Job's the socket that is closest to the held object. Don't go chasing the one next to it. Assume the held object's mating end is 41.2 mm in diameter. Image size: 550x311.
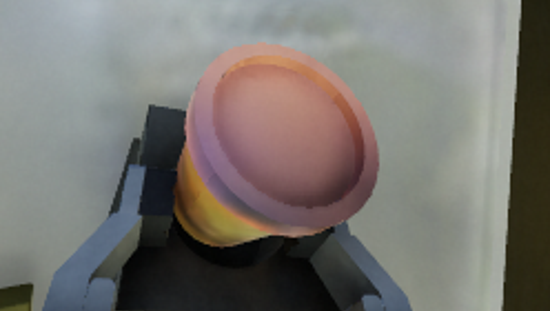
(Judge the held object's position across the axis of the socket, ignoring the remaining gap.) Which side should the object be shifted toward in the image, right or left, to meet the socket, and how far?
Right, 5 mm
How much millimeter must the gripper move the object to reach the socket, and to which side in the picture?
5 mm to the right
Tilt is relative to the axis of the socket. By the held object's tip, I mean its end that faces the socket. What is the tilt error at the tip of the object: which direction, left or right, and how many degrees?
Left, 3°
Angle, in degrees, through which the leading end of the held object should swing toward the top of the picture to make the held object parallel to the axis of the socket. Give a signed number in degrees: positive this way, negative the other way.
-1
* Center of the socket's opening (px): (232, 196)
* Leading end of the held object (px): (219, 194)
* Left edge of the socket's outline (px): (166, 188)
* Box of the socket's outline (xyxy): [166, 137, 293, 267]
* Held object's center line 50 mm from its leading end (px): (283, 129)
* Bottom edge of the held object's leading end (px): (217, 247)
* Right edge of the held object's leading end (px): (264, 200)
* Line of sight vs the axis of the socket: 26 degrees
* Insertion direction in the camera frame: [-0.30, 0.58, 0.76]
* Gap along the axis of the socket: 1 mm
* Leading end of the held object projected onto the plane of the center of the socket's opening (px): (218, 195)
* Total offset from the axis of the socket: 5 mm
